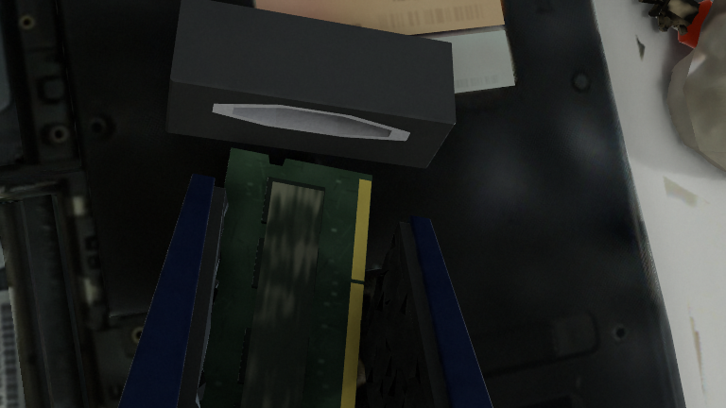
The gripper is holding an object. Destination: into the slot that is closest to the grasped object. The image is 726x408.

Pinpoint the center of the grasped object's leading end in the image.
(302, 162)
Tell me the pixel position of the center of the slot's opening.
(313, 121)
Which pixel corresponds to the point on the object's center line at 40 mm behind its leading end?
(278, 351)
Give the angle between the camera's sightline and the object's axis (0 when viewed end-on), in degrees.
57.7°
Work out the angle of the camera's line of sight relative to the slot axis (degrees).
56.1°
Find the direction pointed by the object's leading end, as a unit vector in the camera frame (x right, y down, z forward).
[0.07, -0.86, 0.50]
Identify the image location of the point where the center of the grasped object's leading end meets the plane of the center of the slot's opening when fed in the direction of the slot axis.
(304, 126)
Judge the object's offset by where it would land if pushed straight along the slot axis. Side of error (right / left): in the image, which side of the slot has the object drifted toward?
Left
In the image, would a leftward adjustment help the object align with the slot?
No
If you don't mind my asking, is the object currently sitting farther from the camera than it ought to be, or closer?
farther
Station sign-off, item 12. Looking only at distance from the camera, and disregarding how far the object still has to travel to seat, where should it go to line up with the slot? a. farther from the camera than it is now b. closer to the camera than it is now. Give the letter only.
b
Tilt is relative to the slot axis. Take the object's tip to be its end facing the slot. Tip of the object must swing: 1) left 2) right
1
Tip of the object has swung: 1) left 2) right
2
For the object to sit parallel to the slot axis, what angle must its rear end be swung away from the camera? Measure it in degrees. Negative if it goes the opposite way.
1.3
